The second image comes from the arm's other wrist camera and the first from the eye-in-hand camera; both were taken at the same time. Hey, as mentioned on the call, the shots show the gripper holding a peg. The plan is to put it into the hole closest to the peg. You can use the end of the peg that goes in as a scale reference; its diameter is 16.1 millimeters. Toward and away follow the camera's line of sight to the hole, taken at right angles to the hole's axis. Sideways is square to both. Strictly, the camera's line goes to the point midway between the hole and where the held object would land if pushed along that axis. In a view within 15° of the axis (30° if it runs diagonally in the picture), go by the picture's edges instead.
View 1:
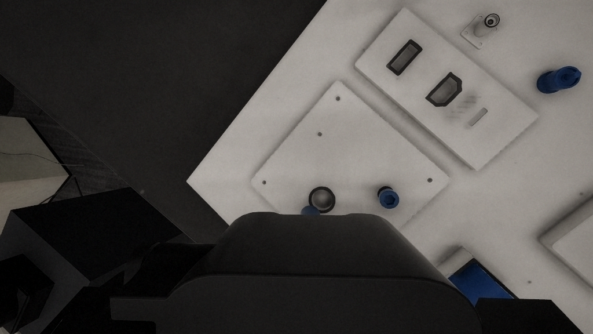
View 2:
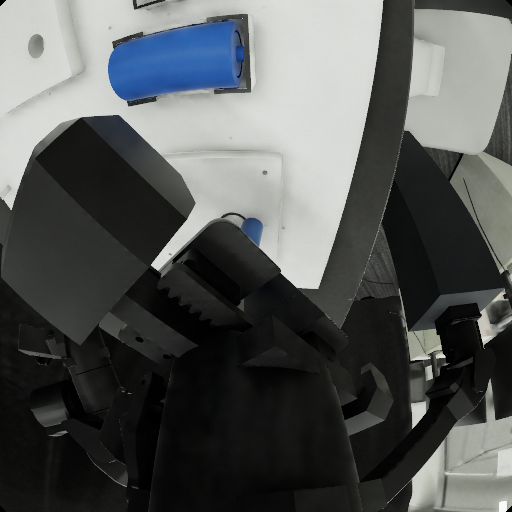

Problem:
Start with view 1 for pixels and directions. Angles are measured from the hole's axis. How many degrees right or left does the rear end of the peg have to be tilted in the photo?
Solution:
10° left.
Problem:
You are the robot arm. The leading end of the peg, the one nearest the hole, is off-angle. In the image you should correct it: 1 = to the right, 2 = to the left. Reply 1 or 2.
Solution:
1
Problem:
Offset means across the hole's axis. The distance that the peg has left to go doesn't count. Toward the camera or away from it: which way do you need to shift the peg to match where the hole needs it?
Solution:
Toward
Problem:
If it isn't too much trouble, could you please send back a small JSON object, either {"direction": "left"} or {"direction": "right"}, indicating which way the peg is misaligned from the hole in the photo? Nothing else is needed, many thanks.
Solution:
{"direction": "left"}
